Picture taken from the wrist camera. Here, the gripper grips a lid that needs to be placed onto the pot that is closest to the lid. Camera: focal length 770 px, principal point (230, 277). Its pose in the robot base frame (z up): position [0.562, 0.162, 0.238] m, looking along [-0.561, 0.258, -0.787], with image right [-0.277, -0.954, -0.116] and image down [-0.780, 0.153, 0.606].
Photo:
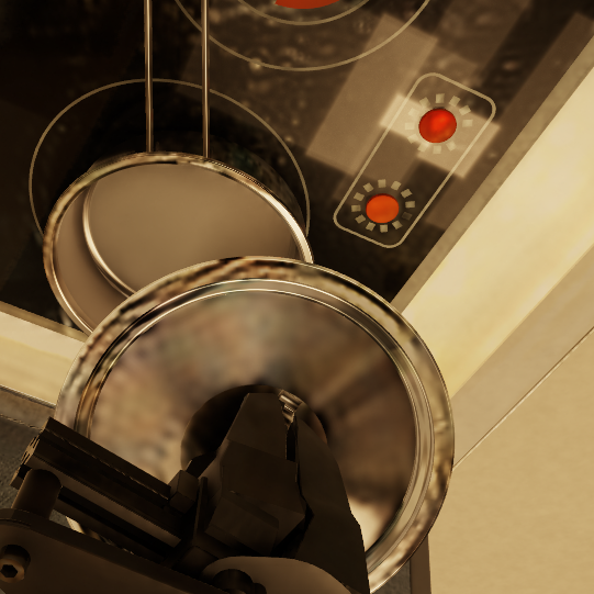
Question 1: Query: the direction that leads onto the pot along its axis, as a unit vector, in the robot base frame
[0.00, 0.00, -1.00]

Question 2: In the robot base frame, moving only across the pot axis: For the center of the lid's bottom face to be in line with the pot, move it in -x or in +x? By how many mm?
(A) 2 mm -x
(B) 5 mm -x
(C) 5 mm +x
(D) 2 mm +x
B

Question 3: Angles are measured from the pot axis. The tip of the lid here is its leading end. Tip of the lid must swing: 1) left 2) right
2

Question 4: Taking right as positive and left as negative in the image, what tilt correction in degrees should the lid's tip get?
3°

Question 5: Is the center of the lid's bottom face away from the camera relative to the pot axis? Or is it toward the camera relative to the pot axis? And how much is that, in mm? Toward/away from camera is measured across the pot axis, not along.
21 mm toward

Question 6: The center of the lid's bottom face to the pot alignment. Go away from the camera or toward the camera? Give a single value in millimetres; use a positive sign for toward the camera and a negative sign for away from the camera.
-21

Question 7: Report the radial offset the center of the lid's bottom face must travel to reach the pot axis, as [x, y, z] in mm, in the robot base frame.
[-4.9, 38.1, 0.0]

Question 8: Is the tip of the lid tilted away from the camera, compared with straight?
Yes

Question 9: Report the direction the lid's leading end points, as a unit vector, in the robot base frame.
[-0.37, 0.24, -0.90]

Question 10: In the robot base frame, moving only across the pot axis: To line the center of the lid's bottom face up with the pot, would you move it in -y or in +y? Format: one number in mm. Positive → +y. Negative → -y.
38

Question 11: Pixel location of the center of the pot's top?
(177, 276)

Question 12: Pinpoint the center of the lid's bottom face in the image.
(253, 449)

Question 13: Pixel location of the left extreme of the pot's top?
(40, 248)

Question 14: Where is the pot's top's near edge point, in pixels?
(195, 156)

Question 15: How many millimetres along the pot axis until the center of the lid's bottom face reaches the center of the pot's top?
88 mm

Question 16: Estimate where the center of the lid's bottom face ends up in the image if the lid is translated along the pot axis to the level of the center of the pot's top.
(277, 248)
